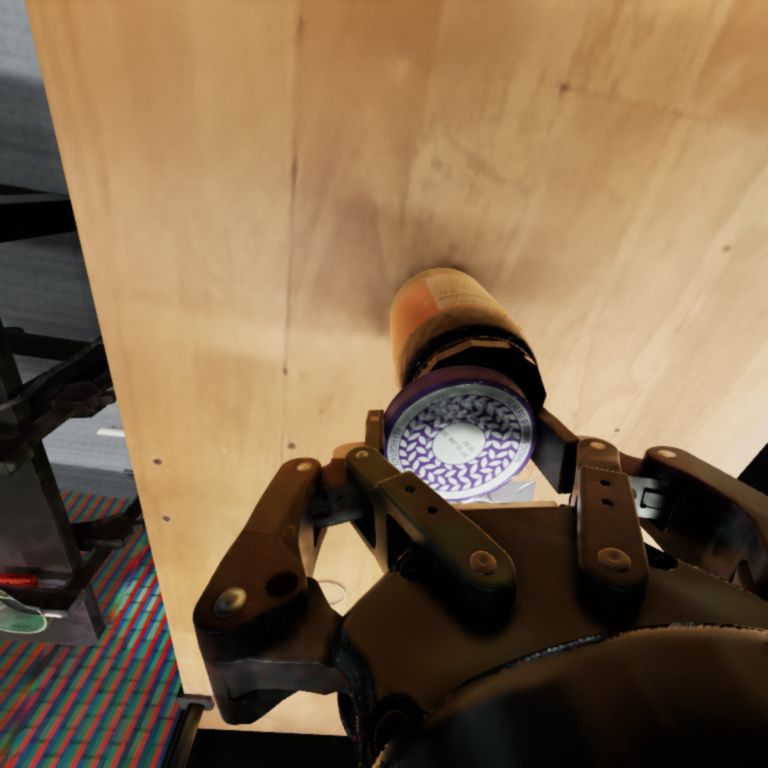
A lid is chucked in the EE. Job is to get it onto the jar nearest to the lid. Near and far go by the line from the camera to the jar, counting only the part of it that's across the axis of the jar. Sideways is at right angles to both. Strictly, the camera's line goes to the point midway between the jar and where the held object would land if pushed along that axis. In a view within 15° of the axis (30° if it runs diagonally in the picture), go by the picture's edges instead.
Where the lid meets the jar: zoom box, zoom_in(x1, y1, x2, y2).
zoom_in(290, 300, 620, 630)
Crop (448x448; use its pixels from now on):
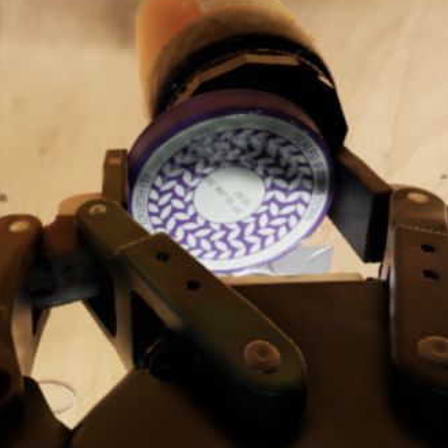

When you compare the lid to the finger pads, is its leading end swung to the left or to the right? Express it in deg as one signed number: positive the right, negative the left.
0

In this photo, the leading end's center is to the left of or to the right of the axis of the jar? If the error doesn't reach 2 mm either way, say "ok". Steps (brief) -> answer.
Leading end at (223, 179), jar at (255, 144)
Gap along the axis ≈ 7.0 mm
Pushed straight on, it lands at (220, 167)
Its miss has a component of 40.9 px to the left
Scale that way ≈ 3.02 px/mm
Offset = 40.9 / 3.02 = 13.5 mm
Answer: left

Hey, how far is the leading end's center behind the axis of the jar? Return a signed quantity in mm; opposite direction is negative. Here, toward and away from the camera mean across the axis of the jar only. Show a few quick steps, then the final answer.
Leading end at (223, 179), jar at (255, 144)
Gap along the axis ≈ 7.0 mm
Pushed straight on, it lands at (220, 167)
Its miss has a component of 10.1 px away from the viewer
Scale that way ≈ 2.42 px/mm
Offset = 10.1 / 2.42 = 4.2 mm
Answer: 4.2

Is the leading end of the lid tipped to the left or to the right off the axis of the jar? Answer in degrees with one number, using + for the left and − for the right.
1
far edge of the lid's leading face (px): (251, 248)
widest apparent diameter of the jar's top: 184 px
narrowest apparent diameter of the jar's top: 146 px
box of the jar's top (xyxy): [166, 62, 347, 213]
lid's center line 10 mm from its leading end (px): (230, 199)
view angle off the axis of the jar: 36°
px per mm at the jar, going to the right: 3.1
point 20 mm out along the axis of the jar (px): (271, 181)
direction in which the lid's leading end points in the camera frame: [-0.03, -0.49, 0.87]
